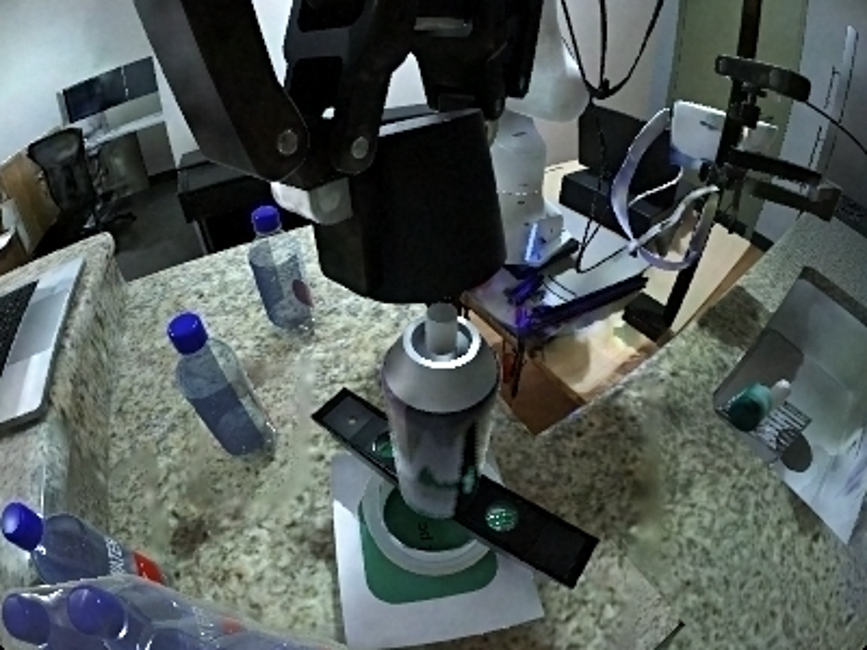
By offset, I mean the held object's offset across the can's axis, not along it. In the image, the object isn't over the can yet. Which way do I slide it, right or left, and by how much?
Right, 3 mm

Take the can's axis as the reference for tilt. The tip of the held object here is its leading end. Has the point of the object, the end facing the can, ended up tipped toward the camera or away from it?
Toward the camera

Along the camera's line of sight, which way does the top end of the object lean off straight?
Away from the camera

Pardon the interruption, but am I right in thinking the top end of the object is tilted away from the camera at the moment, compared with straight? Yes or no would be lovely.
Yes

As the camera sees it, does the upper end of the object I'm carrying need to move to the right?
Yes

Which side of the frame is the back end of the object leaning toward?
Left

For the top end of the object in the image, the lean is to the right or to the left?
left

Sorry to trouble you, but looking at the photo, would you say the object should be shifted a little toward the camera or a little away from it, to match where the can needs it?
toward

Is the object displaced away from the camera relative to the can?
Yes
